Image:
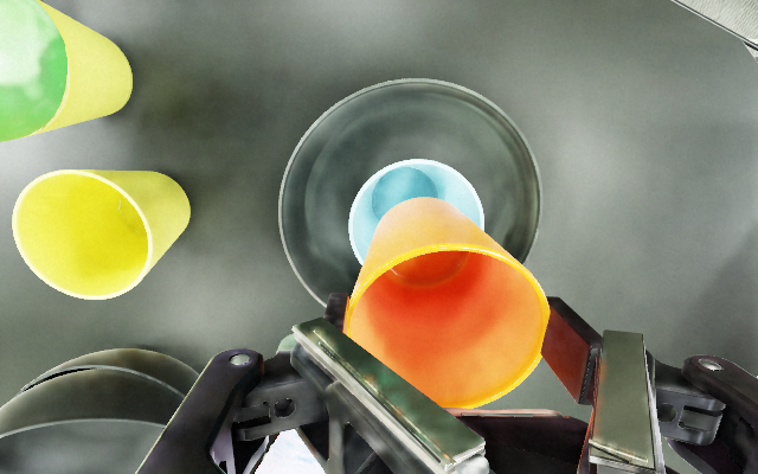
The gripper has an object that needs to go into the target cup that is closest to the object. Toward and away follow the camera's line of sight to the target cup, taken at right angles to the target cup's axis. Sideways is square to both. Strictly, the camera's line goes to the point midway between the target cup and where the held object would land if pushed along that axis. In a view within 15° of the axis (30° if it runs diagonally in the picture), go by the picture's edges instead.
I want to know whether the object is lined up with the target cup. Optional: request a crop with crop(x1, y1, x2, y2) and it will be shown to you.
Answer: crop(300, 100, 560, 360)
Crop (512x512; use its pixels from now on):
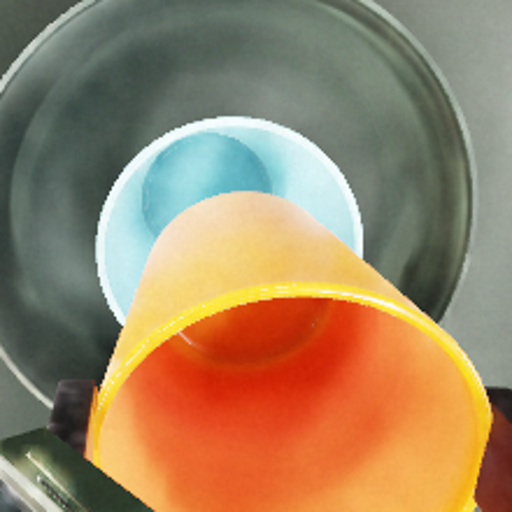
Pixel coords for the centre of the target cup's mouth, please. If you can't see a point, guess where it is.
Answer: [230, 253]
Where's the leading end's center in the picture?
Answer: [241, 280]
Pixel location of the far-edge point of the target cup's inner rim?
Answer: [275, 359]
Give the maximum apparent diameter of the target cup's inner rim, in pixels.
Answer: 252 px
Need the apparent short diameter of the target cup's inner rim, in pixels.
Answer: 239 px
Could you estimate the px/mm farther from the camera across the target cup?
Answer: 3.3
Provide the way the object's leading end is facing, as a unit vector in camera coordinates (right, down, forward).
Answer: [-0.01, -0.42, 0.91]
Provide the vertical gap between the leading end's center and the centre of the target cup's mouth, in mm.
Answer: 8.1 mm
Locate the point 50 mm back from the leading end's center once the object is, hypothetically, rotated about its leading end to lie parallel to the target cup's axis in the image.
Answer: [269, 346]
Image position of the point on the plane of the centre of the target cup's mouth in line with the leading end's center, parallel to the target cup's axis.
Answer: [237, 272]
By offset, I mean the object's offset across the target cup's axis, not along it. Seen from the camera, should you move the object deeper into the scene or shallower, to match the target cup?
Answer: Shallower
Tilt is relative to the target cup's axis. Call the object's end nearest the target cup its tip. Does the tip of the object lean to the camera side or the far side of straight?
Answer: It leans to the camera side, by 7°.
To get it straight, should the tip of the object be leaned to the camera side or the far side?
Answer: Lean it 7° to the far side.
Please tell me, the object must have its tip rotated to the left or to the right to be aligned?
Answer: To the left.
